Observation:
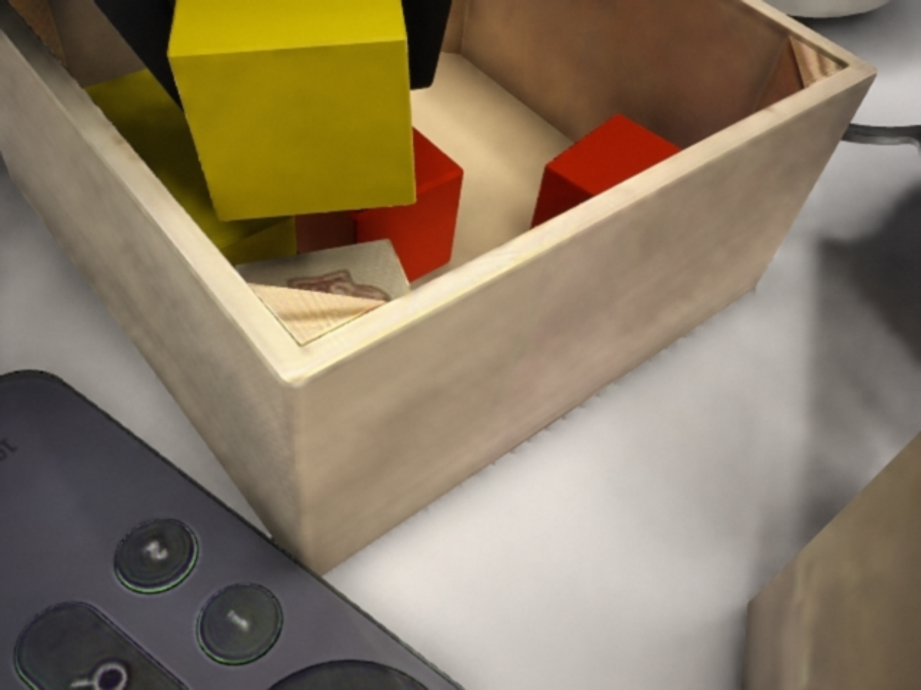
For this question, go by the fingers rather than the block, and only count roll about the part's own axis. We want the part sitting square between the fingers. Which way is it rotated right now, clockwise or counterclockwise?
Right now it's rotated clockwise, by 2°.
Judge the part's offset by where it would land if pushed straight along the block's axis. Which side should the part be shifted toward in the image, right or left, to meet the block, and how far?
Right, 2.1 mm
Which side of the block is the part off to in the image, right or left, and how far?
Left, 2.1 mm
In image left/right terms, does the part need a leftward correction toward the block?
No
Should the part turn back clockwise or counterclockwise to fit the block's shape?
counterclockwise
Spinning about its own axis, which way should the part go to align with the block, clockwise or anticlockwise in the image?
It should go anticlockwise.
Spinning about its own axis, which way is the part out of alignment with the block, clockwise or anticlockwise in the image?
It's out clockwise.
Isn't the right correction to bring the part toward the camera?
Yes
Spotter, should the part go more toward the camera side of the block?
Yes
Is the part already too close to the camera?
No
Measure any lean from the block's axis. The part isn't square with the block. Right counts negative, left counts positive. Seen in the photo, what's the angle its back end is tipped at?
6°
